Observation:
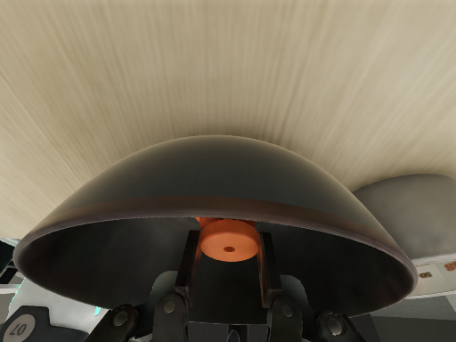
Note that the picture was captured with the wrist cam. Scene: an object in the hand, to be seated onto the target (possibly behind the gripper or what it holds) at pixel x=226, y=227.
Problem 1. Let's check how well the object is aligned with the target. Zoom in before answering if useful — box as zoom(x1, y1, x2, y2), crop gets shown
zoom(160, 160, 280, 280)
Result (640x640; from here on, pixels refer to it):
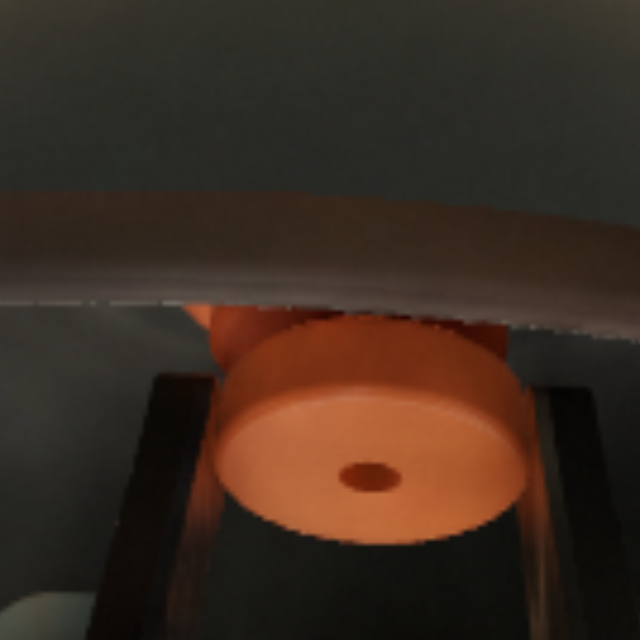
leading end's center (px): [373, 398]
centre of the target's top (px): [356, 359]
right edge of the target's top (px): [505, 366]
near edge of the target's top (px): [358, 278]
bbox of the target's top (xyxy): [208, 278, 504, 426]
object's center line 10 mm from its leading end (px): [370, 476]
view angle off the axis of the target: 62°
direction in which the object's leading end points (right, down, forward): [0.04, -0.67, 0.74]
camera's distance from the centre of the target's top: 13.6 cm
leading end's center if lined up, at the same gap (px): [354, 387]
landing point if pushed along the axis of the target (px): [374, 370]

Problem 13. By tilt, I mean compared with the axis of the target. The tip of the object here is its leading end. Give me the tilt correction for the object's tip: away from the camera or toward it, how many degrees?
Toward the camera, 4°

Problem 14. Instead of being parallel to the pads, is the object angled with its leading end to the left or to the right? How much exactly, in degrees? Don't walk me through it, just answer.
0°

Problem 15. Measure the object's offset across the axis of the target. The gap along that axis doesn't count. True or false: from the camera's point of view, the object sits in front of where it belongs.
False

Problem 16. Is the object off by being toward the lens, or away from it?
Away from the lens, 3 mm.
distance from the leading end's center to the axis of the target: 4 mm
